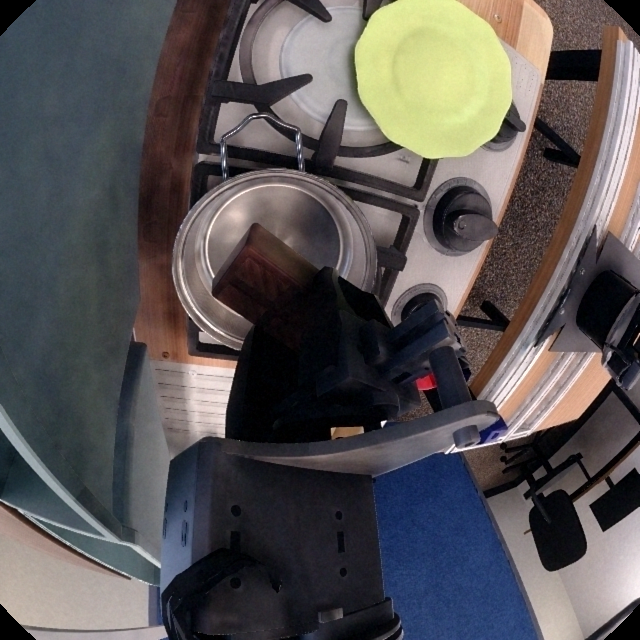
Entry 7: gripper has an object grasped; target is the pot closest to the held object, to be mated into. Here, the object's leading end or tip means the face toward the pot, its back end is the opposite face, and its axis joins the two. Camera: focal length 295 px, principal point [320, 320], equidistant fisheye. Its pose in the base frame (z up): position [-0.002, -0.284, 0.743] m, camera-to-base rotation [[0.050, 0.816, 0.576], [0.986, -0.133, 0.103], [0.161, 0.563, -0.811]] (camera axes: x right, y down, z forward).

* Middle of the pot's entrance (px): [275, 275]
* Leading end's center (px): [303, 304]
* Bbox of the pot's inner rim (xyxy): [173, 171, 374, 354]
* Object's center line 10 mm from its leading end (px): [299, 321]
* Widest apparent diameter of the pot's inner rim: 201 px
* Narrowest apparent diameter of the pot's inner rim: 182 px
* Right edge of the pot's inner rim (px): [374, 262]
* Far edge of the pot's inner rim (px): [288, 353]
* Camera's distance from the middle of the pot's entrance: 13.8 cm
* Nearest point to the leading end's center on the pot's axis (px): [277, 305]
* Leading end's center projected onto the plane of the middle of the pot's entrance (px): [296, 274]

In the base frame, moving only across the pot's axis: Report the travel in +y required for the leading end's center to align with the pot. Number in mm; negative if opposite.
-10.2

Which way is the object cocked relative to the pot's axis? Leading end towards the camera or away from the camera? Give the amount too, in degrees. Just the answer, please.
5° towards

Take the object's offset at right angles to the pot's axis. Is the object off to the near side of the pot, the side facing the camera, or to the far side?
far

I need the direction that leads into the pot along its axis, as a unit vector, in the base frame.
[0.00, 0.00, -1.00]

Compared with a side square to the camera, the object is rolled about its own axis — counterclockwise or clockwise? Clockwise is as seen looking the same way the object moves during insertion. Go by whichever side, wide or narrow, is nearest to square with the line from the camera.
Clockwise

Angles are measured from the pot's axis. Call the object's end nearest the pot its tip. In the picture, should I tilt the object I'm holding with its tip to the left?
Yes

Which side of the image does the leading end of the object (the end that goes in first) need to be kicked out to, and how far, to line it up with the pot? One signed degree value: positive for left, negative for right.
16°

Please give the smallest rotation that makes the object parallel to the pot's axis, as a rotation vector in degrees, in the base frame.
[-16, -5, 0]
